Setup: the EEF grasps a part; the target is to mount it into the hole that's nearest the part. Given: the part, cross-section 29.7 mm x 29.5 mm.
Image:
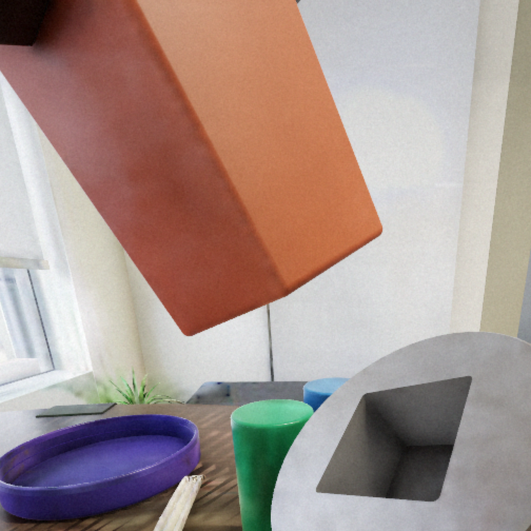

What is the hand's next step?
Tilt the part's tail end 10° to the left and 6° toward the viewer, pivoting on its leading end. Move the part 1.4 mm to the left and 2.6 mm toward the viewer. Then guide it straight in.
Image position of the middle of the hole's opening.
(391, 435)
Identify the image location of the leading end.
(285, 286)
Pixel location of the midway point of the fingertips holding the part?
(166, 11)
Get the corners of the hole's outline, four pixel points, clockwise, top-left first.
(363, 393), (473, 374), (438, 502), (313, 492)
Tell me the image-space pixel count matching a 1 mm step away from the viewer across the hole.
2.7
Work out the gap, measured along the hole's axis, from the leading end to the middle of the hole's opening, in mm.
39.6 mm
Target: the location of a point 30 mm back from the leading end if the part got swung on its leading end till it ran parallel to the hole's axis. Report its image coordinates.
(146, 106)
